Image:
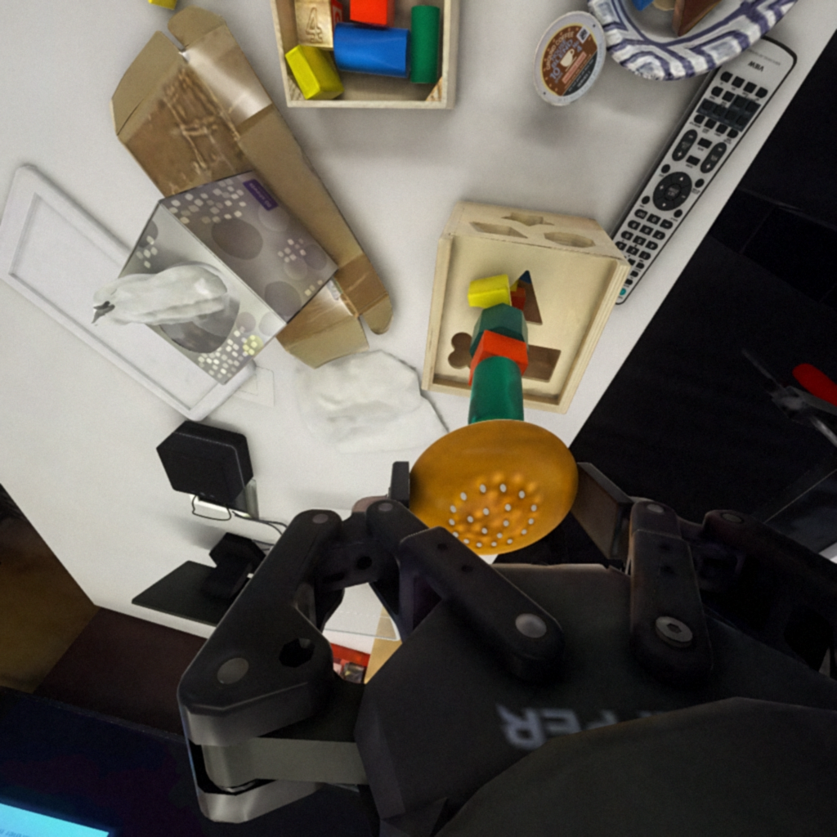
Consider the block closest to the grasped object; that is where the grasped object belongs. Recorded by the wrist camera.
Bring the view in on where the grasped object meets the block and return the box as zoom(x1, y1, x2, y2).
zoom(380, 360, 620, 600)
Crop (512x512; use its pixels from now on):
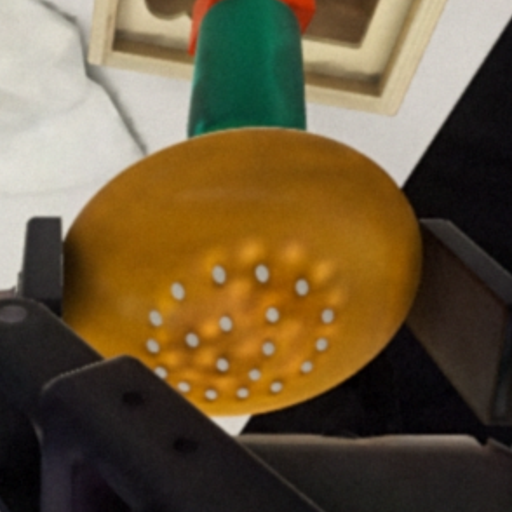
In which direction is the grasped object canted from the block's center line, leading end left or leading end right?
Left
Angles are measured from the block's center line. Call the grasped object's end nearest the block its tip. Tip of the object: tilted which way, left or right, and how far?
14.4° to the left
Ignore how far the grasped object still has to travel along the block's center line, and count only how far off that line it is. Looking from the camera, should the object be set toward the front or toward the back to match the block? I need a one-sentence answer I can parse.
It should be set toward the back.
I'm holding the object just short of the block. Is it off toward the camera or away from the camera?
It's off toward the camera.
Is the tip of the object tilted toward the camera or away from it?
away
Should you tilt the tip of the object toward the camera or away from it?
toward
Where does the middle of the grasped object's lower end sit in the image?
(231, 268)
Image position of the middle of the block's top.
(245, 167)
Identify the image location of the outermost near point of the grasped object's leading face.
(232, 125)
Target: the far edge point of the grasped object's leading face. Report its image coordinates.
(229, 379)
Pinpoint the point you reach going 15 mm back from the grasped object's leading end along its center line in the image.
(249, 327)
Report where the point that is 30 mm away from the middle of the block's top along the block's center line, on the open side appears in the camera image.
(242, 259)
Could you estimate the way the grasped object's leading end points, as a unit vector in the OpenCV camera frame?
[-0.07, -0.58, 0.81]
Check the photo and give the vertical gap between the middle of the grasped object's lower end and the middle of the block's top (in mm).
42.4 mm
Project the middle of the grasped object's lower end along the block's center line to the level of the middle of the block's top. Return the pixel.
(236, 133)
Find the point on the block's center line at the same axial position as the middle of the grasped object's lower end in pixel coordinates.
(241, 304)
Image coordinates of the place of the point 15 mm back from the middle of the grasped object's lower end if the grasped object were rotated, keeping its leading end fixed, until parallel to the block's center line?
(228, 330)
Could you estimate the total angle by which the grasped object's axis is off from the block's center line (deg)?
14.7°
